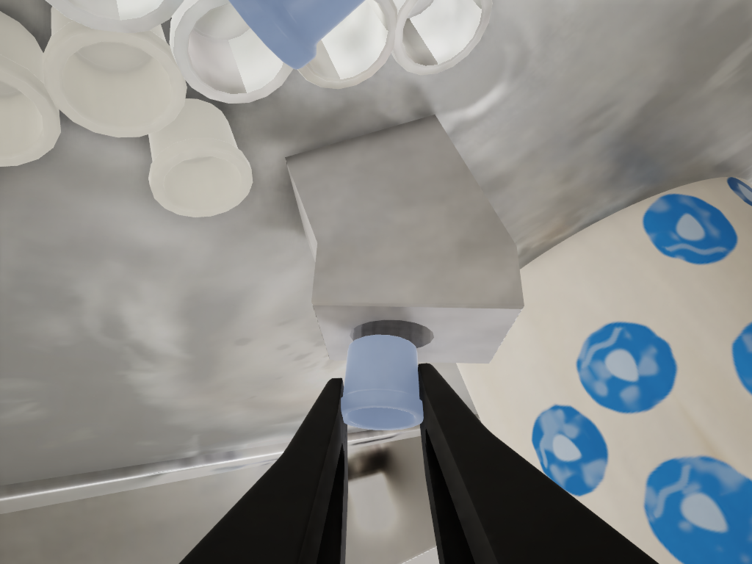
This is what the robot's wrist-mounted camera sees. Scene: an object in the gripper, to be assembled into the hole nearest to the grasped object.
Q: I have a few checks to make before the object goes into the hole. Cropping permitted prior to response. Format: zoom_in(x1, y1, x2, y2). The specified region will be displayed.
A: zoom_in(300, 280, 480, 460)
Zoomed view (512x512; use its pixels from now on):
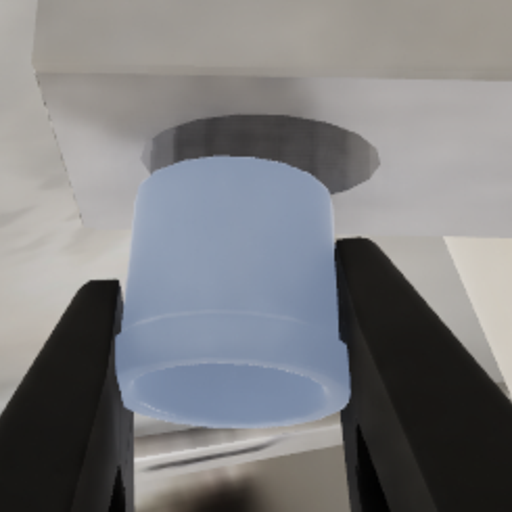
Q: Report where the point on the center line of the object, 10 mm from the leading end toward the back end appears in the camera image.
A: (230, 309)
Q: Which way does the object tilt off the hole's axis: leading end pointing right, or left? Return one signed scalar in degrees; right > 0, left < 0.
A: 0
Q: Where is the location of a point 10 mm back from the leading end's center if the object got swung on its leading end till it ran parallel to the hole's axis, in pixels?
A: (230, 312)
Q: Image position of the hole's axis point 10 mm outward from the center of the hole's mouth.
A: (258, 274)
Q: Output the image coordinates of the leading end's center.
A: (233, 196)
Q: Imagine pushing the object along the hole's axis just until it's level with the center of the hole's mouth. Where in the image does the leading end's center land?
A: (234, 160)
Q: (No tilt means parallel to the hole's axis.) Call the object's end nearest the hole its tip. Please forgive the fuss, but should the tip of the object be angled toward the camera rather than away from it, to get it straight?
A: Yes
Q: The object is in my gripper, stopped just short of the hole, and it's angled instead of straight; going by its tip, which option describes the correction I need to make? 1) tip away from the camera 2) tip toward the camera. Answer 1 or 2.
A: 2
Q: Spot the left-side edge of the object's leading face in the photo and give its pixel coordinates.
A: (134, 194)
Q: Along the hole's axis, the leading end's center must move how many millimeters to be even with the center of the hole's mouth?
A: 3.3 mm
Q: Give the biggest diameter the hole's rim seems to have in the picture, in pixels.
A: 240
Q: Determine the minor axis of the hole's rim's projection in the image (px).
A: 88
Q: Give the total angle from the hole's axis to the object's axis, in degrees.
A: 4
